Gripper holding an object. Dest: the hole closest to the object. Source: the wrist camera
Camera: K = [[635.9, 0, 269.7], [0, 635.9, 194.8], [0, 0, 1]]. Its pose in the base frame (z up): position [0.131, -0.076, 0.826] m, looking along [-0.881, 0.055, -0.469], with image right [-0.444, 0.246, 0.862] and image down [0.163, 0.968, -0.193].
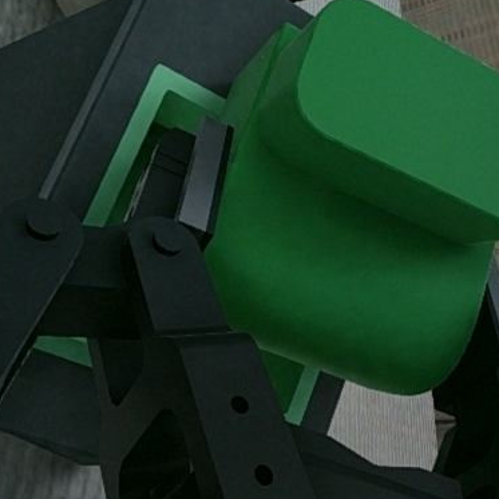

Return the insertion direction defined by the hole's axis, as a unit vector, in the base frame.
[-0.61, 0.00, -0.79]
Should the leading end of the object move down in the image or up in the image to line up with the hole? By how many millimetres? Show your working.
Leading end at (302, 233), hole at (229, 255)
Gap along the axis ≈ 7.1 mm
Pushed straight in, it lands at (290, 233)
Its miss has a component of 24.9 px up in the image
Scale that way ≈ 3.79 px/mm
Offset = 24.9 / 3.79 = 6.6 mm
So: down, 6.6 mm
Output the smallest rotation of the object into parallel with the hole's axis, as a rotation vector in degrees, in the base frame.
[-6, -3, 4]
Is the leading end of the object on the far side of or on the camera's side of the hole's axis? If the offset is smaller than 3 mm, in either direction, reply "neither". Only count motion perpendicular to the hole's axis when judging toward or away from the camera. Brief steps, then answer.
Leading end at (302, 233), hole at (229, 255)
Gap along the axis ≈ 7.1 mm
Pushed straight in, it lands at (290, 233)
Its miss has a component of 60.5 px away from the camera
Scale that way ≈ 3.46 px/mm
Offset = 60.5 / 3.46 = 17.5 mm
So: far side
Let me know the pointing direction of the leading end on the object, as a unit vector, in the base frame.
[-0.64, 0.13, -0.76]
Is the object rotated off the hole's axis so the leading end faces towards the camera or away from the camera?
away
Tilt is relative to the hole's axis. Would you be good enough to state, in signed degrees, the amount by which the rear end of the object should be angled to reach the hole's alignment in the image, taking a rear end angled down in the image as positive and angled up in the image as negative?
+6°
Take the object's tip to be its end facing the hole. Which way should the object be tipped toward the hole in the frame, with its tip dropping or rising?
rising
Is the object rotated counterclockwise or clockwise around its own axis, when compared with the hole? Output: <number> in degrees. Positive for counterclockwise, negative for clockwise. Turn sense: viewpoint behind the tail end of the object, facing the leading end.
+1
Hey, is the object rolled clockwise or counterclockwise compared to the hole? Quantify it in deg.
counterclockwise, 1°
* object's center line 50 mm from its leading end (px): (404, 204)
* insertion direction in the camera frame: [-0.42, 0.05, 0.91]
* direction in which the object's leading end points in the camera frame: [-0.33, 0.17, 0.93]
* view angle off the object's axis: 23°
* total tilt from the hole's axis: 8°
